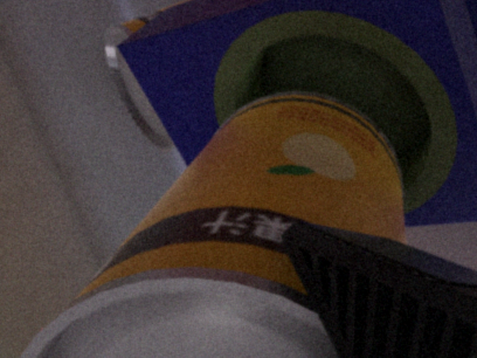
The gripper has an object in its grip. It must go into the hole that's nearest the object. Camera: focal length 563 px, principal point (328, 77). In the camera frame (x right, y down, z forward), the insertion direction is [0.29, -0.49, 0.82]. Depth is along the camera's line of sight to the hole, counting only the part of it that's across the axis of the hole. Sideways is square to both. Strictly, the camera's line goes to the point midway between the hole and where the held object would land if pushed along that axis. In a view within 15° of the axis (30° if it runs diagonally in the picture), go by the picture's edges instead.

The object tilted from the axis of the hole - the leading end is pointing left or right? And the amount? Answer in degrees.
left, 4 degrees
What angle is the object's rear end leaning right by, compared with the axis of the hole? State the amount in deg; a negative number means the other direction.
4
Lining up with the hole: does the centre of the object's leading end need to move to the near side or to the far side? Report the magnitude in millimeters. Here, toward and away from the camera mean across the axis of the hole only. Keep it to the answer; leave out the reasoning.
near side, 10.1 mm
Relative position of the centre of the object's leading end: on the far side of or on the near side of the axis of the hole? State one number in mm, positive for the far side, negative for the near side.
10.1
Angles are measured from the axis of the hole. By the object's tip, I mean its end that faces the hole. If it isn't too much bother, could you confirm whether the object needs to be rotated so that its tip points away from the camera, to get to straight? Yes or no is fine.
No
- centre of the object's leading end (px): (300, 189)
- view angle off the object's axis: 26 degrees
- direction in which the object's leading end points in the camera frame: [0.09, -0.23, 0.97]
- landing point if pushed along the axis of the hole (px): (320, 150)
